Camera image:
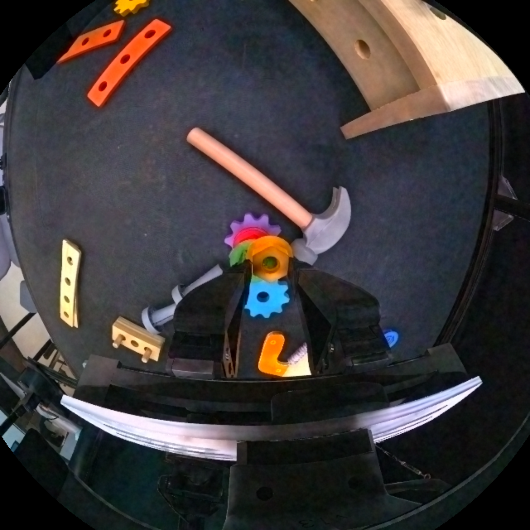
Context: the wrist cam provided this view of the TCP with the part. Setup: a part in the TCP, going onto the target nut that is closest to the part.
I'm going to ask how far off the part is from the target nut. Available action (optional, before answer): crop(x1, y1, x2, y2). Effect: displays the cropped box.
crop(220, 180, 350, 310)
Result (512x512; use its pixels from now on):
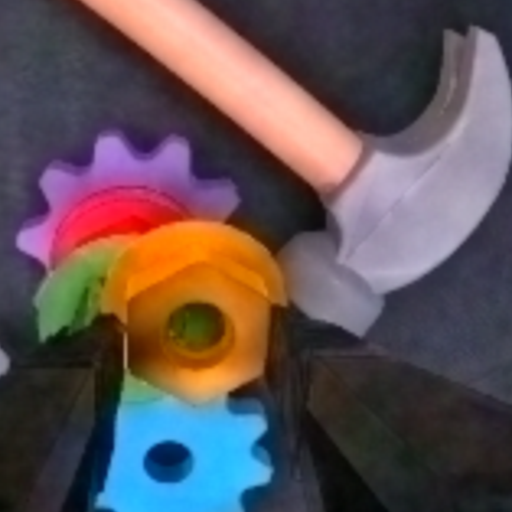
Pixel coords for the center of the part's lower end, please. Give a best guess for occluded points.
(194, 309)
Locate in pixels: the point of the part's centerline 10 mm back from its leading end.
(197, 331)
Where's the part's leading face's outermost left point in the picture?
(100, 311)
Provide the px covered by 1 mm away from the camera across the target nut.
4.9
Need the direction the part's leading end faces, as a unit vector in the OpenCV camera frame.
[-0.03, -0.41, 0.91]
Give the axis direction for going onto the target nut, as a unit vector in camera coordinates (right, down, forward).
[-0.02, -0.41, 0.91]
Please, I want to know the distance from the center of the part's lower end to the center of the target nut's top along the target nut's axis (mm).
2.9 mm
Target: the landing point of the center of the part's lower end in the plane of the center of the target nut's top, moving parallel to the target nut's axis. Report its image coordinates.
(193, 303)
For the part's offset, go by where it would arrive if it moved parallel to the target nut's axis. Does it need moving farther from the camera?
Yes.
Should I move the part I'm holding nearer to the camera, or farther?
I should move it farther.
